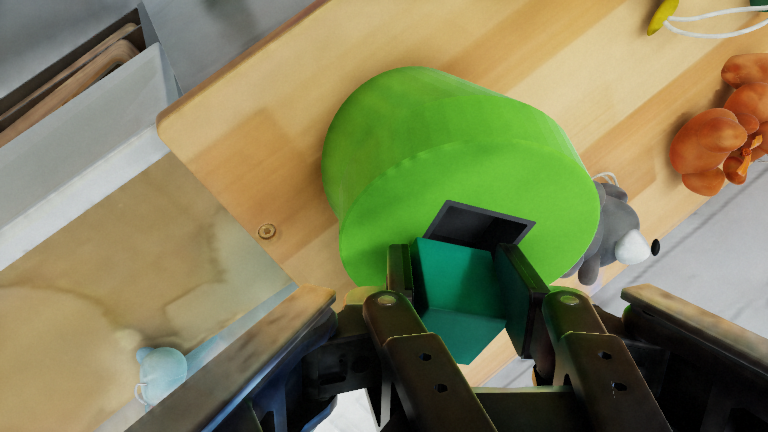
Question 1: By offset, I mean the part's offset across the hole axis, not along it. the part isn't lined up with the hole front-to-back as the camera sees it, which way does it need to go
forward, toward the camera
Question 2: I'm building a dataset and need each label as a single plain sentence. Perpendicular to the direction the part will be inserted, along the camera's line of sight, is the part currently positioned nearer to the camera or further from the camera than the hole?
It is positioned further from the camera.
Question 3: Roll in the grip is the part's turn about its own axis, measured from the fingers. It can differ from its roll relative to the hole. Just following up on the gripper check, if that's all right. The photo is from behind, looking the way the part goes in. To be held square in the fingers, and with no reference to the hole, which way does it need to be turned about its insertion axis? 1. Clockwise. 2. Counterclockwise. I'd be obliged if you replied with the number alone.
2
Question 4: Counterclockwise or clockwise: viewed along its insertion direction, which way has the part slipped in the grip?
It has slipped clockwise in the grip.
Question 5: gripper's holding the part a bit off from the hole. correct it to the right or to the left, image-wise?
to the right
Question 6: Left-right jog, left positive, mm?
-12.9 mm
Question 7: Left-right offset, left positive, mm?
12.9 mm
